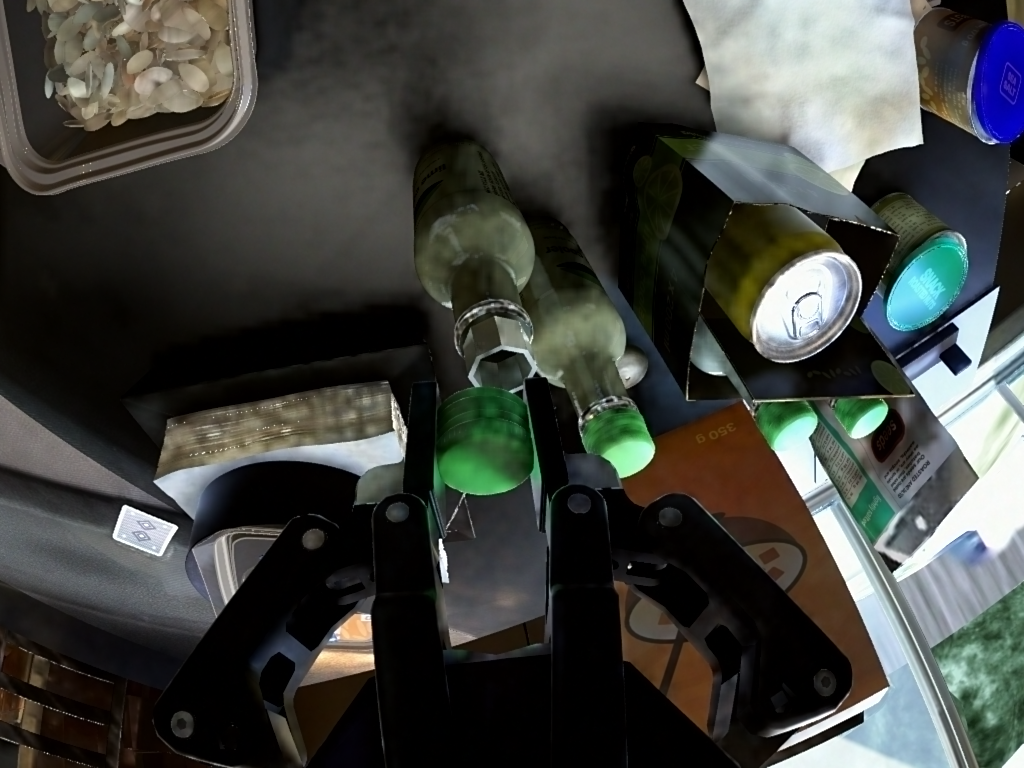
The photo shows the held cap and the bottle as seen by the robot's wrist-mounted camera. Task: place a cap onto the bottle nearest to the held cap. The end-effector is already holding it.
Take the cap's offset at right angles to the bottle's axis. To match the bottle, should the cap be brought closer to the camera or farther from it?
Farther

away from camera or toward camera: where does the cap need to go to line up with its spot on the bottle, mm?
away from camera, 1.3 mm

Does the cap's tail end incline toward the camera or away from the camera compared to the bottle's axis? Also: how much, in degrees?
toward, 2°

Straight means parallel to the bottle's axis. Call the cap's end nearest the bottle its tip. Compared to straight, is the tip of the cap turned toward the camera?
No

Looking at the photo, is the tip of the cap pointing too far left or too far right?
It's pointing too far right.

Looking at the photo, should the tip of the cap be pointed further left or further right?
It should be pointed further left.

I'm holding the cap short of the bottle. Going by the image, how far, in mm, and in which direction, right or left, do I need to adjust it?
8.3 mm, right

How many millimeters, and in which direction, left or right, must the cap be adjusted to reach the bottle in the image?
8.3 mm, right

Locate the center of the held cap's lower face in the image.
[482, 417]

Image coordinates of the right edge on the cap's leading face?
[529, 410]

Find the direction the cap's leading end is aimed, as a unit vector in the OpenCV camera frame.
[-0.08, -0.68, 0.73]

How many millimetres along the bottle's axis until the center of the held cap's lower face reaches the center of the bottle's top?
17.0 mm

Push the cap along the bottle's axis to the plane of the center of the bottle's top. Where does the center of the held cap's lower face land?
[474, 374]
